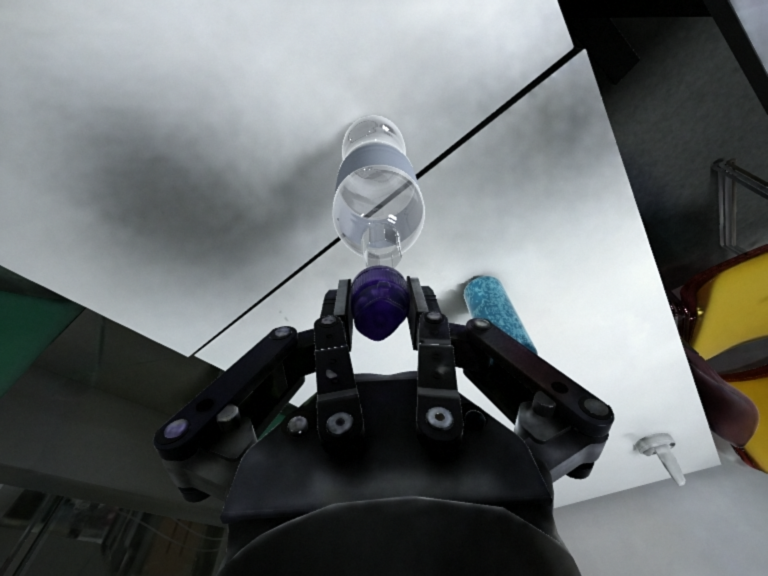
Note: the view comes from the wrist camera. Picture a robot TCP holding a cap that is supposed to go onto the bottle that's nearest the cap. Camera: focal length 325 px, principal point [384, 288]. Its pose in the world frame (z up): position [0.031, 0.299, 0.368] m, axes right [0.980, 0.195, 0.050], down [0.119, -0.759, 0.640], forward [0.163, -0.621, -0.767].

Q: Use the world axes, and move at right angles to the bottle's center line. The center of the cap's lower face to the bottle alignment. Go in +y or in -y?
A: -y
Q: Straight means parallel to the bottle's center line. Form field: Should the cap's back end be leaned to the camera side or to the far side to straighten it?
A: The back end should be leaned 11° to the far side.
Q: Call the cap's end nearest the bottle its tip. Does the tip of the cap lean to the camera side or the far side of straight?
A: It leans to the far side, by 11°.
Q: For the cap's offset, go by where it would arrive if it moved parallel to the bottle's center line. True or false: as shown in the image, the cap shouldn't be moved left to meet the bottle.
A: True
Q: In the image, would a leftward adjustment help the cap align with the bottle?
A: No
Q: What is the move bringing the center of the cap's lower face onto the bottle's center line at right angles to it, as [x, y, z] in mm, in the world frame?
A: [3.6, -2.4, 0.0]
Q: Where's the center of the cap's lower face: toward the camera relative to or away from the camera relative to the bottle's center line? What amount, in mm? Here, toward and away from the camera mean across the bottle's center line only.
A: toward, 3.2 mm
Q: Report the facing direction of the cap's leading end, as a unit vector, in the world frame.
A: [0.05, -0.19, -0.98]
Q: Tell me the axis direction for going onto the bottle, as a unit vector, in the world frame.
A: [0.00, 0.00, -1.00]
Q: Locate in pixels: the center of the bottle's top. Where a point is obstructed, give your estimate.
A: [381, 256]
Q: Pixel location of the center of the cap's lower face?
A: [379, 291]
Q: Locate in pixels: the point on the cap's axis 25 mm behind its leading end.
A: [380, 316]
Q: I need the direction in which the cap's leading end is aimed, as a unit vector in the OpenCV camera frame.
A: [-0.04, -0.48, 0.88]
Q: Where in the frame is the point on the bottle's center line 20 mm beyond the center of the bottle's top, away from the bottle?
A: [383, 274]
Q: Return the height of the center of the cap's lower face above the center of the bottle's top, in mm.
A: 39.1 mm
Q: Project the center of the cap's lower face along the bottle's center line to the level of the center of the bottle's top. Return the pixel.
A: [376, 252]
